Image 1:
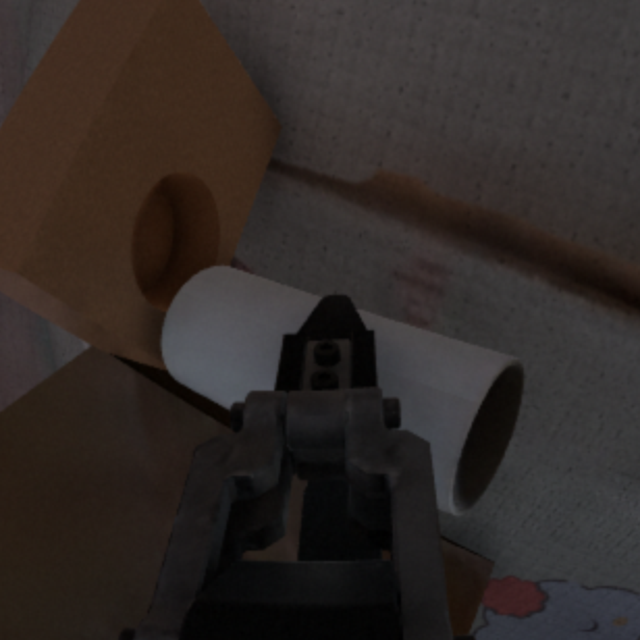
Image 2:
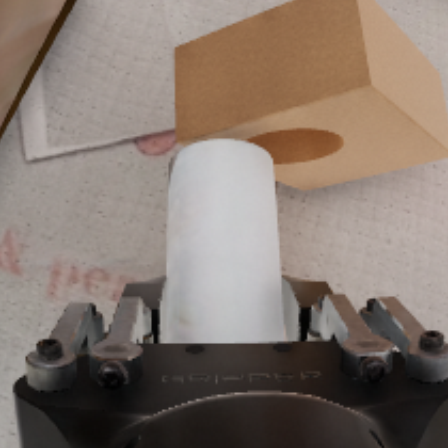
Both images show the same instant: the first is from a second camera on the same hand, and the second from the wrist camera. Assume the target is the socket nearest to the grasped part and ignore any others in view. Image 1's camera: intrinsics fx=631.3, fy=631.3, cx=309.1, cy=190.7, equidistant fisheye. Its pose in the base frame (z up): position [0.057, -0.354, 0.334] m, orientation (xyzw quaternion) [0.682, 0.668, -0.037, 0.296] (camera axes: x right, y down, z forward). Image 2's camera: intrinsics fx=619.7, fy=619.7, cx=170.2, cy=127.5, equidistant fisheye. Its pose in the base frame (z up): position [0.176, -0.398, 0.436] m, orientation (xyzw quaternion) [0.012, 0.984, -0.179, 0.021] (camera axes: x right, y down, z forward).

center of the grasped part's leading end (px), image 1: [210, 327]
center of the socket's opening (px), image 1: [179, 242]
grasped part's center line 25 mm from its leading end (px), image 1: [267, 351]
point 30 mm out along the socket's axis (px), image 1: [259, 253]
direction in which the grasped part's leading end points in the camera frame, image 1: [-0.78, -0.16, 0.61]
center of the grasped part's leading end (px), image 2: [220, 166]
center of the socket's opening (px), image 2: [290, 147]
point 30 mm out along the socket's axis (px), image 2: [296, 219]
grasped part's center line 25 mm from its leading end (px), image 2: [222, 223]
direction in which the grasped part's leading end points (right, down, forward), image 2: [0.01, -0.84, 0.54]
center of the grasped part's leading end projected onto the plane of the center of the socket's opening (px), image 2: [220, 148]
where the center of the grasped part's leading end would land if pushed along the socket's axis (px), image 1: [192, 323]
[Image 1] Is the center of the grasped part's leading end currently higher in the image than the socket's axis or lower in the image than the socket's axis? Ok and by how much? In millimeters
lower, 25.2 mm
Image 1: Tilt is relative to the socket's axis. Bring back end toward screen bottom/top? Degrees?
Toward screen top, 8°
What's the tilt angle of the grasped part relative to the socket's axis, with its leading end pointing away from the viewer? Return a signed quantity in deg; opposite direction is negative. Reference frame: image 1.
9
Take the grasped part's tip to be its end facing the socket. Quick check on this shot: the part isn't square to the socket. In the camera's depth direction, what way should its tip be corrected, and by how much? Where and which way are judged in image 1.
Toward the camera, 9°
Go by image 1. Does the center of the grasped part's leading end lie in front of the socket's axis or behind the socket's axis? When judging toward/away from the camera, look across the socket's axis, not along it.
behind
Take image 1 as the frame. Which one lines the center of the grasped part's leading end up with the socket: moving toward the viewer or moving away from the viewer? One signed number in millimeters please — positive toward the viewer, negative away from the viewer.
14.8
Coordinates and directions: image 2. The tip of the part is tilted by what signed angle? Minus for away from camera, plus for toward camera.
-12°
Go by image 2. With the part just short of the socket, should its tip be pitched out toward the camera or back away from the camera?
Out toward the camera
